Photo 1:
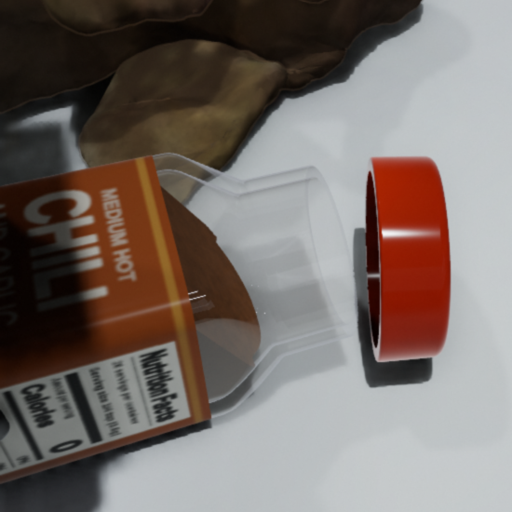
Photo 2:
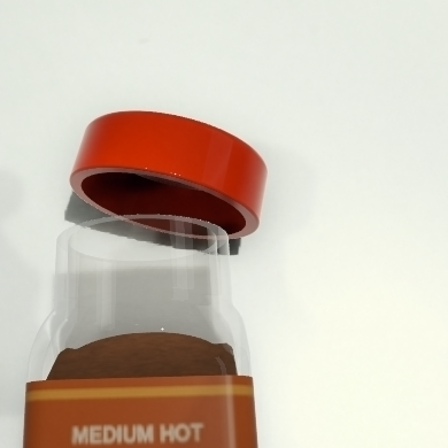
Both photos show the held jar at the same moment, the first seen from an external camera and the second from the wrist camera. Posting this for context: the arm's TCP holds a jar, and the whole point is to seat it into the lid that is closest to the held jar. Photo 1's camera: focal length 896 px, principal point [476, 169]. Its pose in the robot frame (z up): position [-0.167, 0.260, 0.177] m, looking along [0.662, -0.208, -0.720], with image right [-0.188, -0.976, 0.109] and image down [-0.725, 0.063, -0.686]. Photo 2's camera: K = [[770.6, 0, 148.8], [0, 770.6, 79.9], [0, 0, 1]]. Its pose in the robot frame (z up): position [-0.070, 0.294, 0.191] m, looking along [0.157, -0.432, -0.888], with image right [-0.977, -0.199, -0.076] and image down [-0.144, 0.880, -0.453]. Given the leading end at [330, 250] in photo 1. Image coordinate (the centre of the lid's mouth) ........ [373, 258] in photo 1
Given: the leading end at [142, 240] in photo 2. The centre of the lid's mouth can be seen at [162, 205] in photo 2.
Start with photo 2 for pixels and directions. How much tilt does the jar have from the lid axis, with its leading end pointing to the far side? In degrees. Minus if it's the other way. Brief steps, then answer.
If it were straight, the jar would be seen about 76° from end-on
It's seen about 74° from end-on
Its rear end leans 76 - 74 = 2° to the near side, so its leading end points to the far side
Answer: +2
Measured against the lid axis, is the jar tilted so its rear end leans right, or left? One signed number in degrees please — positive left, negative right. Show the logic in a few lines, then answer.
Leading end at [142, 240]
30 mm back along its center line: [144, 384]
If it were straight, that would be at [106, 380]
The difference has a component of 37.4 px right
At about 4.9 px/mm, that's 37.4 / 4.9 = 7.6 mm
Its rear end leans asin(7.6 / 30) = 15° that way, so its leading end points left
Answer: -15
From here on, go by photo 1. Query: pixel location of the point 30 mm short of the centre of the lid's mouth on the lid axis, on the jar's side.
[229, 266]
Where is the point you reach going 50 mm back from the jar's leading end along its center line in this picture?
[83, 313]
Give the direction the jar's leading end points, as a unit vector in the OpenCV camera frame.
[0.91, -0.22, 0.35]
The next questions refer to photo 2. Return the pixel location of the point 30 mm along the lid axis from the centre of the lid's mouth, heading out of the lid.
[129, 339]
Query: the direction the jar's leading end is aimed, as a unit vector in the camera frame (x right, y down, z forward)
[-0.02, -0.89, 0.46]
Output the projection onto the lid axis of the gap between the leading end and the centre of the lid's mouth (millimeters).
8.9 mm
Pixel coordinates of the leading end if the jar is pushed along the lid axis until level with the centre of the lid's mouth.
[151, 202]
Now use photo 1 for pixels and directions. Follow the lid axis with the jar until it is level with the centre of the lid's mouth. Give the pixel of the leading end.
[372, 248]
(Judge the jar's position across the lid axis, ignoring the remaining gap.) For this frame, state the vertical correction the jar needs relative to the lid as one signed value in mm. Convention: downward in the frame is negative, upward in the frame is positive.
-2.2 mm
